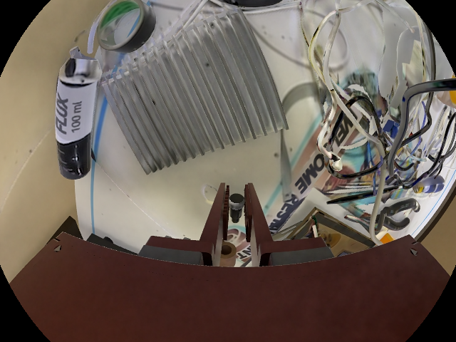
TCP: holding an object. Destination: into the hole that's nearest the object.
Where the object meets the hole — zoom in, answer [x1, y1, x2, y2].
[170, 170, 280, 280]
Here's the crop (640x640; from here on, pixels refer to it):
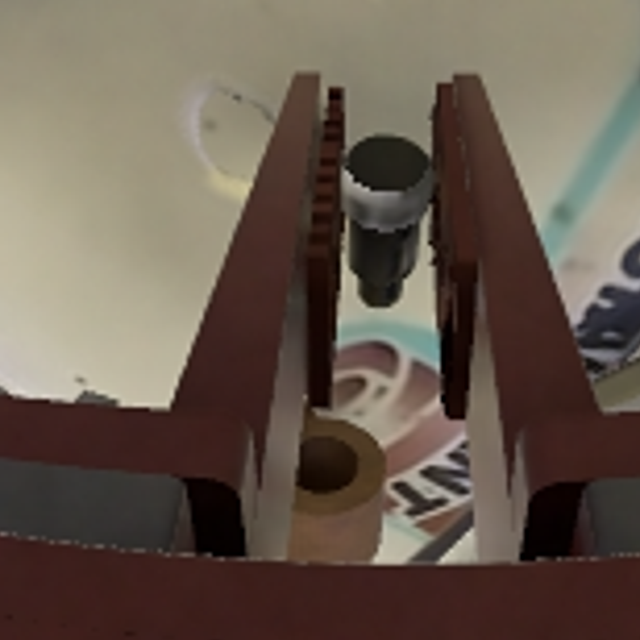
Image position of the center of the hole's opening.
(322, 464)
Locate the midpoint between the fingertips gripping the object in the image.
(386, 149)
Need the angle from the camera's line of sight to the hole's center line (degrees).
36.8
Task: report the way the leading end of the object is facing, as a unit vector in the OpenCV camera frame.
[0.00, 0.80, 0.60]
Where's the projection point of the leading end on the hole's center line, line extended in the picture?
(322, 324)
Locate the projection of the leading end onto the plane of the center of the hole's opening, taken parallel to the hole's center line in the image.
(372, 431)
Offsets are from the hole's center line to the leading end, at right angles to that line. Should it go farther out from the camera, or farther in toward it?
Farther in toward the camera, 7.4 mm.
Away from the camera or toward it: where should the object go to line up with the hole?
Toward it
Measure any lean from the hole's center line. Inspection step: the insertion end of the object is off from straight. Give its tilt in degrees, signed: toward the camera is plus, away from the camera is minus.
-10.1°
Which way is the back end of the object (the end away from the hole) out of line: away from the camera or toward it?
Toward it
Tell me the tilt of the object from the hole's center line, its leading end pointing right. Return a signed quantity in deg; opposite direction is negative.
0.2
